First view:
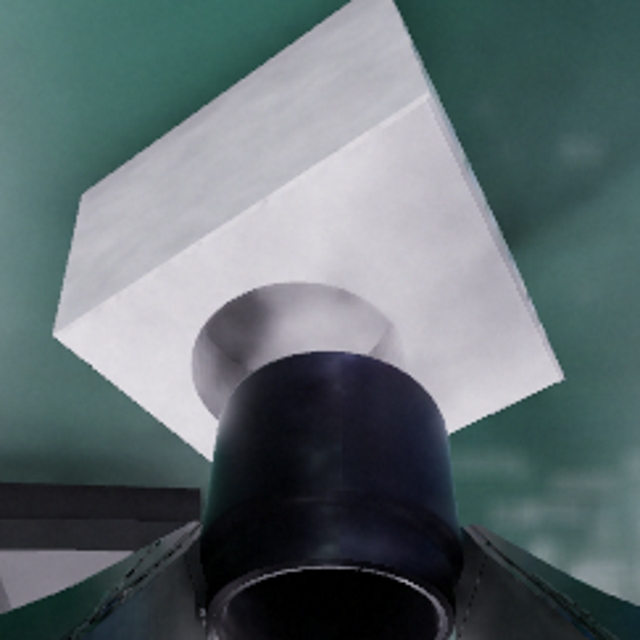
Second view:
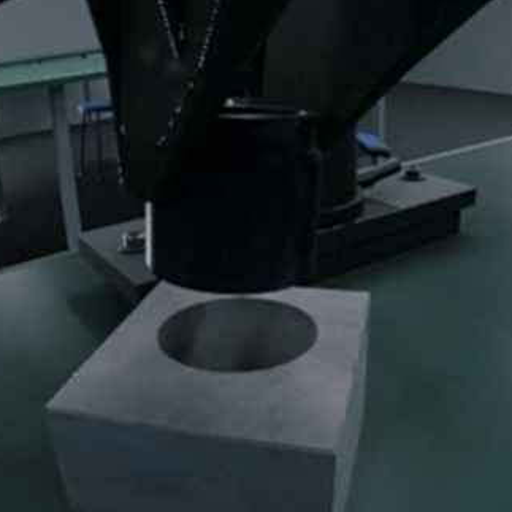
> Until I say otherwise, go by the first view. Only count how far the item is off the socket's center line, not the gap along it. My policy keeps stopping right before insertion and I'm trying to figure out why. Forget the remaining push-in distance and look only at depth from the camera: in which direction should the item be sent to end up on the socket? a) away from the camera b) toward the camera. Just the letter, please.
a

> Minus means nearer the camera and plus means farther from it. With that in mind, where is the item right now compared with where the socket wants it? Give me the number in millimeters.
-3 mm

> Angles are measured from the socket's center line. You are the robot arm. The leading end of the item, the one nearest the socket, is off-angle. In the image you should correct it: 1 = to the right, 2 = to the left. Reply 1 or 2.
2

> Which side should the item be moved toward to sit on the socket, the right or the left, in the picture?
left

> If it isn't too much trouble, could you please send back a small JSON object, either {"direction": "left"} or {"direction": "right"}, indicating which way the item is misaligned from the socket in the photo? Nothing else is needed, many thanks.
{"direction": "right"}

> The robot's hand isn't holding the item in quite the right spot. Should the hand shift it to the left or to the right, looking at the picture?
It should shift it to the left.
